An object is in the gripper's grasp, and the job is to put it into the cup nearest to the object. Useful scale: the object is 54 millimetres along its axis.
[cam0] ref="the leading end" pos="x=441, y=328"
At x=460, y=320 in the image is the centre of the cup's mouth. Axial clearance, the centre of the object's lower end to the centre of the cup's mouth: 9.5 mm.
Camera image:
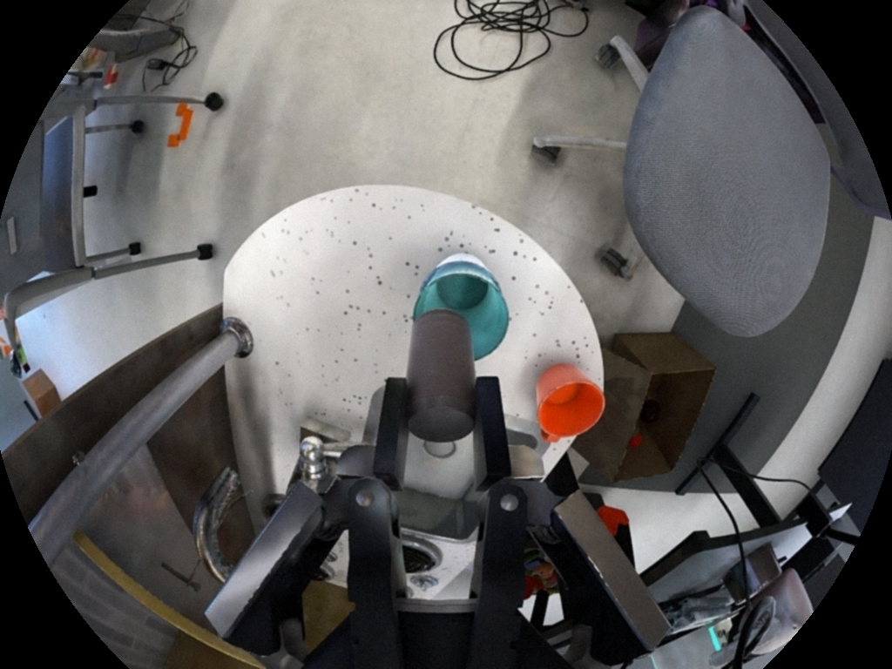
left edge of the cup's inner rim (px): x=415, y=314
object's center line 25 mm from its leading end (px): x=440, y=367
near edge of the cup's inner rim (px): x=466, y=275
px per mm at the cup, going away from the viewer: 1.9
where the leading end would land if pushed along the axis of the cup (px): x=442, y=320

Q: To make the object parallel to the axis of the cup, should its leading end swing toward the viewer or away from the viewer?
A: away

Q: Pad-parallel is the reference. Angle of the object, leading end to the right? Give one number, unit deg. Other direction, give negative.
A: -1

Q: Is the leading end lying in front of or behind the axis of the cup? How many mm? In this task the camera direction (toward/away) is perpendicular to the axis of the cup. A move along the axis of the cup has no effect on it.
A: 1.4 mm behind

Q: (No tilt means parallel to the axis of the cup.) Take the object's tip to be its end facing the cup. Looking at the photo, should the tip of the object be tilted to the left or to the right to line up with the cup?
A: To the right.
